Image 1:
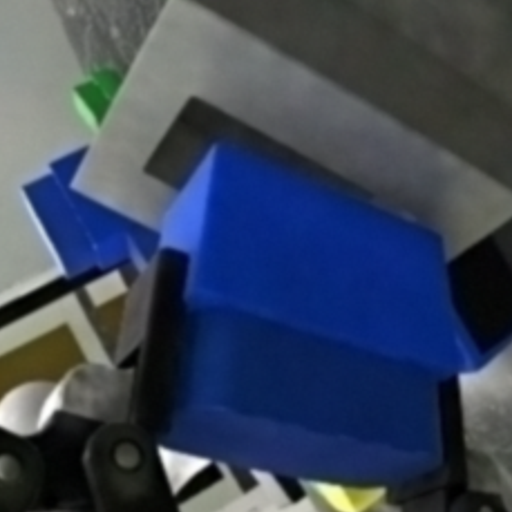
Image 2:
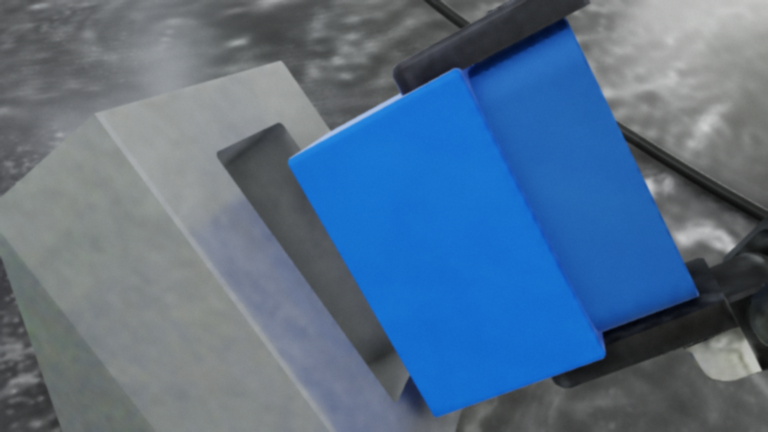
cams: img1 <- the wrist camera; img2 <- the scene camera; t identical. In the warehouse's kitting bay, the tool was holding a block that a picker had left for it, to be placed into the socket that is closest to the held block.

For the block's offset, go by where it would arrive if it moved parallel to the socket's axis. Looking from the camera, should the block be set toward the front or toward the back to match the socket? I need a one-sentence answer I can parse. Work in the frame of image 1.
It should be set toward the front.
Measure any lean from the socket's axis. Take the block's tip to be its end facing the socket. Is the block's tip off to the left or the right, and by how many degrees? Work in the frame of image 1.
The left, 7.2°
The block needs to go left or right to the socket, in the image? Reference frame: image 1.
Left
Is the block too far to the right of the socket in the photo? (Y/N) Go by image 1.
Y
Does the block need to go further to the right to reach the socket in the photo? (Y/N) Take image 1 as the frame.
N
